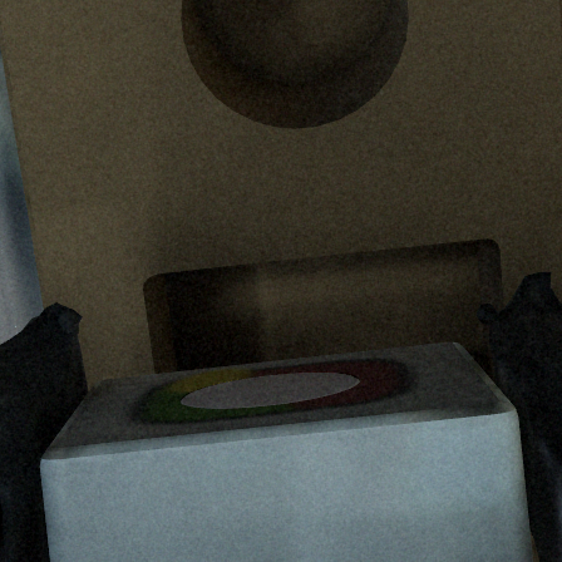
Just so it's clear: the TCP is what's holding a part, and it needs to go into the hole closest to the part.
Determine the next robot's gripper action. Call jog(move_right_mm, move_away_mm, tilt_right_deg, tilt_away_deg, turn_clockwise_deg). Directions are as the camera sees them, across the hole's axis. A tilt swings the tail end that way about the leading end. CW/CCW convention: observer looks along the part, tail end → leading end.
jog(5.2, -2.1, 0, 15, 0)
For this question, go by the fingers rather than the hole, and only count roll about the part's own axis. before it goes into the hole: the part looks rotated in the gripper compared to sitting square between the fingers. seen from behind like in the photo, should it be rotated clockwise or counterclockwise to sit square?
clockwise
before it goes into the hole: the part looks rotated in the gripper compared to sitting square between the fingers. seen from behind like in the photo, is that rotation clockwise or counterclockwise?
counterclockwise
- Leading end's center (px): x=288, y=461
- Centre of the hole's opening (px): x=330, y=355
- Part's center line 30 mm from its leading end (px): x=286, y=548
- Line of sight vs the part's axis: 13 degrees
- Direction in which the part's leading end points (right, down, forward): [-0.01, -0.02, 1.00]
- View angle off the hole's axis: 24 degrees
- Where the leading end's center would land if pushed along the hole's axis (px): x=285, y=374
